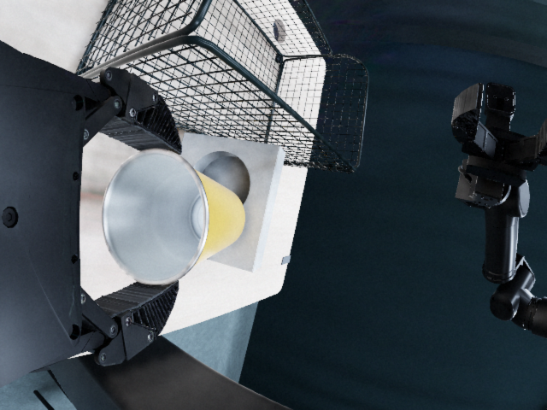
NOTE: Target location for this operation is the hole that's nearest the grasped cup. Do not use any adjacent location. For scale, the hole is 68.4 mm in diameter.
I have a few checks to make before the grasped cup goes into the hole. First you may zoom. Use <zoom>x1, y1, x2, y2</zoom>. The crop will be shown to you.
<zoom>80, 50, 320, 290</zoom>
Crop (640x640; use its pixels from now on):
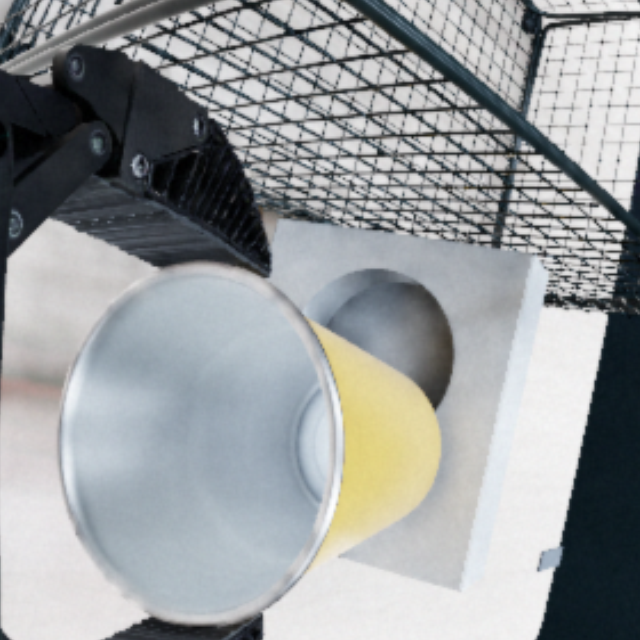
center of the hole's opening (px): [366, 357]
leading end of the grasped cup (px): [364, 445]
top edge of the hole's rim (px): [382, 268]
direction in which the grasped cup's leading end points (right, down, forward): [0.20, 0.05, 0.98]
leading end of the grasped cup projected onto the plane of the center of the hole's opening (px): [367, 445]
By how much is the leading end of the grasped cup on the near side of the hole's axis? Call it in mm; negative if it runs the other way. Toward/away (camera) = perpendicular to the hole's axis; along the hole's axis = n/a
5.8
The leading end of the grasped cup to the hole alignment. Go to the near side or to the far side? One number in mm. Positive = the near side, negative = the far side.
-5.8
